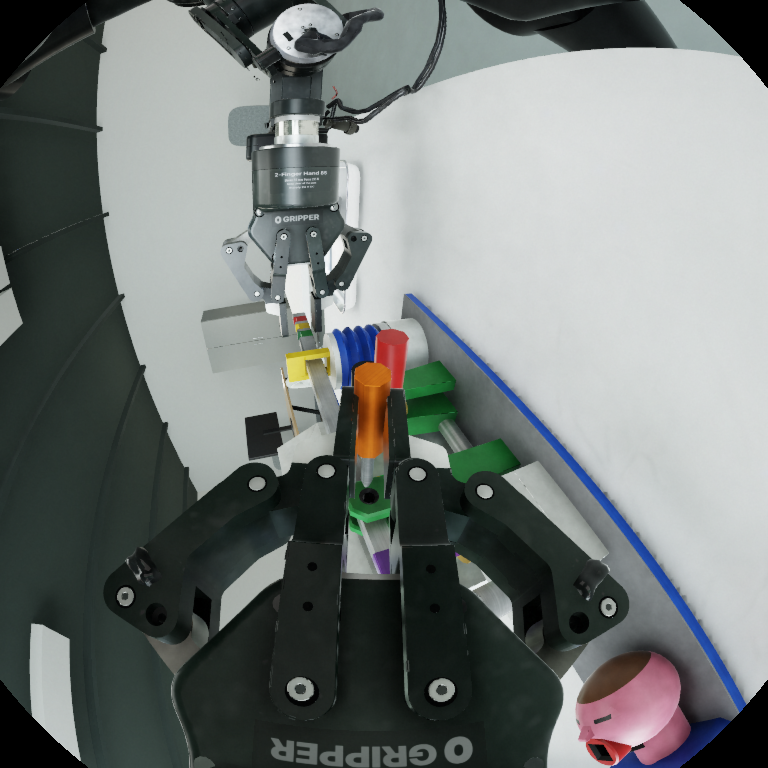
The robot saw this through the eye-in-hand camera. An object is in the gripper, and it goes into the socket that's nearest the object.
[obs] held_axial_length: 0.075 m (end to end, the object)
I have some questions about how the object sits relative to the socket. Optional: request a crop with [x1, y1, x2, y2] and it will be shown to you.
[330, 440, 430, 540]
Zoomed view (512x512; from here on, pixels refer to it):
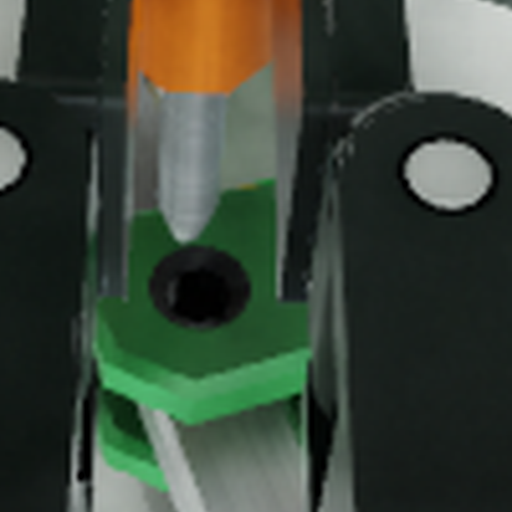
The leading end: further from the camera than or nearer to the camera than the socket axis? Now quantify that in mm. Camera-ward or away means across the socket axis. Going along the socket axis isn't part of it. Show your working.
Leading end at (186, 230), socket at (199, 287)
Gap along the axis ≈ 7.4 mm
Pushed straight in, it lands at (183, 269)
Its miss has a component of 17.2 px further from the camera
Scale that way ≈ 7.96 px/mm
Offset = 17.2 / 7.96 = 2.2 mm
Answer: 2.2 mm further
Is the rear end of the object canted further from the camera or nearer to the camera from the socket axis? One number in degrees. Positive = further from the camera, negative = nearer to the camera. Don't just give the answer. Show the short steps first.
Leading end at (186, 230)
30 mm back along its center line: (196, 54)
If it were straight, that would be at (199, 41)
The difference has a component of 13.3 px nearer to the camera
At about 8.65 px/mm, that's 13.3 / 8.65 = 1.5 mm
Its rear end leans asin(1.5 / 30) = 3° that way, so its leading end points further from the camera
Answer: -3
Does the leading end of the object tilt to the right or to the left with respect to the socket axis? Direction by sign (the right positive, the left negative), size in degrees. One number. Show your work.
Leading end at (186, 230)
30 mm back along its center line: (196, 54)
If it were straight, that would be at (199, 41)
The difference has a component of 2.2 px to the left
At about 11.38 px/mm, that's 2.2 / 11.38 = 0.2 mm
Its rear end leans asin(0.2 / 30) = 0° that way
Answer: 0
